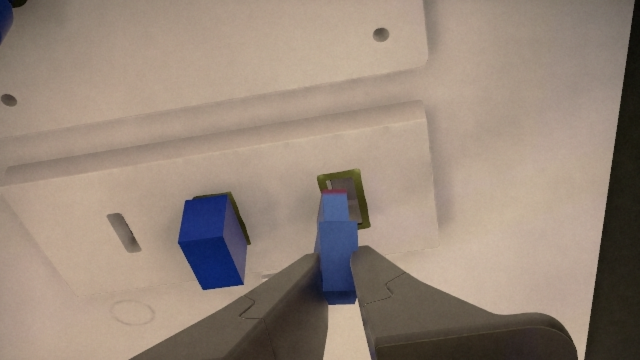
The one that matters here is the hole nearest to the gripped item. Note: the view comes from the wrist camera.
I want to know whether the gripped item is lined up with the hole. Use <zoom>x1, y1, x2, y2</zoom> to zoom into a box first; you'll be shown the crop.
<zoom>210, 110, 450, 350</zoom>
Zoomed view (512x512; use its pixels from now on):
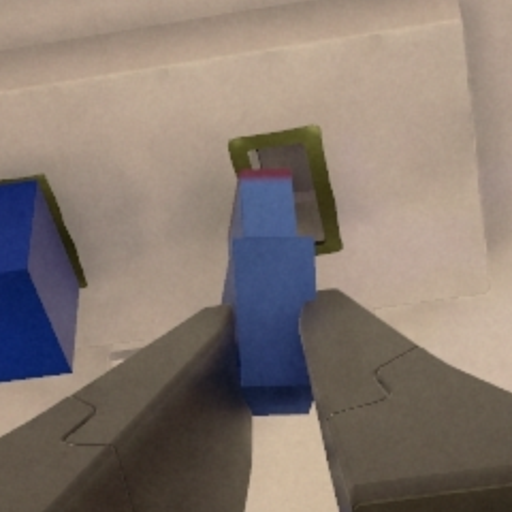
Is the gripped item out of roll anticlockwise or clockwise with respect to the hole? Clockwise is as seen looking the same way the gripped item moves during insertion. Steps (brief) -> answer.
Across its leading end, its midline runs from (232, 205) to (282, 204)
Matched to the hole, that would run from (232, 208) to (282, 201)
So it's rolled about 15° clockwise
=> clockwise
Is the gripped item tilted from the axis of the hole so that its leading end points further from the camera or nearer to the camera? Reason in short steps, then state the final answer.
If it were straight, the gripped item would be seen about 46° from end-on
It's seen about 62° from end-on
Its rear end leans 62 - 46 = 16° further from the camera, so its leading end points nearer to the camera
=> nearer
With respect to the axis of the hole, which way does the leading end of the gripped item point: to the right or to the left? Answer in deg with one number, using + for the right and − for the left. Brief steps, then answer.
Leading end at (257, 204)
20 mm back along its center line: (271, 352)
If it were straight, that would be at (262, 328)
The difference has a component of 7.2 px to the right
At about 8.5 px/mm, that's 7.2 / 8.5 = 0.8 mm
Its rear end leans asin(0.8 / 20) = 2° that way, so its leading end points to the left
=> -2
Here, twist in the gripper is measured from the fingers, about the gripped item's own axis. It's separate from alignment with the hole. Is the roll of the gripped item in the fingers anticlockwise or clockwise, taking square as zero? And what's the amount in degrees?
clockwise, 16 degrees
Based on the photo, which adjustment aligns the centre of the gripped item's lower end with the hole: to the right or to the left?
right
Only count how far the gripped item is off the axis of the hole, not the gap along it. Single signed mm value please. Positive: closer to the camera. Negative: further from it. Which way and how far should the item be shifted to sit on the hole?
-4.3
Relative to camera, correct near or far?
Far
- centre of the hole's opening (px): (287, 199)
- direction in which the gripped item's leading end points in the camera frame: [-0.07, -0.86, 0.51]
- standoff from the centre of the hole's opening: 5.0 mm
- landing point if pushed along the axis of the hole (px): (256, 177)
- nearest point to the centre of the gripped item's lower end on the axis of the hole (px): (289, 226)
